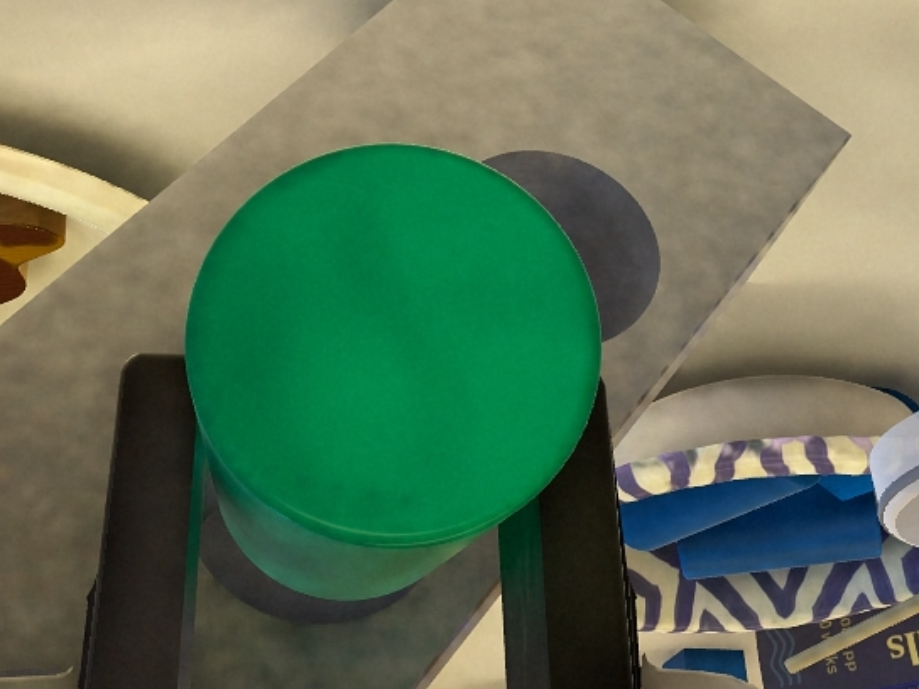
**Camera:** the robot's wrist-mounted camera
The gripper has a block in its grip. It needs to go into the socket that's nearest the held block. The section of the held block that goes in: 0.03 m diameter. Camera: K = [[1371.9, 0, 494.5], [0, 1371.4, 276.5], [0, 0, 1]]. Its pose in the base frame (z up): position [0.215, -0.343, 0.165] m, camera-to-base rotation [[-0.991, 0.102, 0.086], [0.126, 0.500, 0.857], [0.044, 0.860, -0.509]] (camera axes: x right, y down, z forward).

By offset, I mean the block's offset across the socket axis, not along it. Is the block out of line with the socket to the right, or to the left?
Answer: right

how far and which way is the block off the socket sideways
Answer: 2 mm right

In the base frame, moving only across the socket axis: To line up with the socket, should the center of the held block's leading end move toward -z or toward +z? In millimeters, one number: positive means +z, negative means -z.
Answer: -1

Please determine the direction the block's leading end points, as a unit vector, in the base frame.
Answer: [0.26, 0.93, -0.25]

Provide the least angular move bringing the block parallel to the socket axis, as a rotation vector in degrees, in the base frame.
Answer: [14, -5, -4]

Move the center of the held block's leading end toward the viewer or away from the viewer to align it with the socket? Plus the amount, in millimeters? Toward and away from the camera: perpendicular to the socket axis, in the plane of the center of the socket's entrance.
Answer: 0 mm

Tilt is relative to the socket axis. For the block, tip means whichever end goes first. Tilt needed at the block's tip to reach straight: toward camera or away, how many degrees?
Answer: Toward, 15.0°

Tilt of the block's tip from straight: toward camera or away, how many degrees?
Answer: Away, 15.0°

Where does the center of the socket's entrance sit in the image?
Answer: (321, 491)

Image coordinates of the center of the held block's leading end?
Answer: (349, 465)

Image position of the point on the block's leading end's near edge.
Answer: (310, 596)

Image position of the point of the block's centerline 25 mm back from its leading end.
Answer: (364, 426)

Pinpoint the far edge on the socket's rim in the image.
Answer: (356, 376)

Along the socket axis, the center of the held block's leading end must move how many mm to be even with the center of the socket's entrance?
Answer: 10 mm

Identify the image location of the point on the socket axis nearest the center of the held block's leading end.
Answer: (330, 457)

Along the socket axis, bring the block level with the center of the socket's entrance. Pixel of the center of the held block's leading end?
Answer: (338, 499)
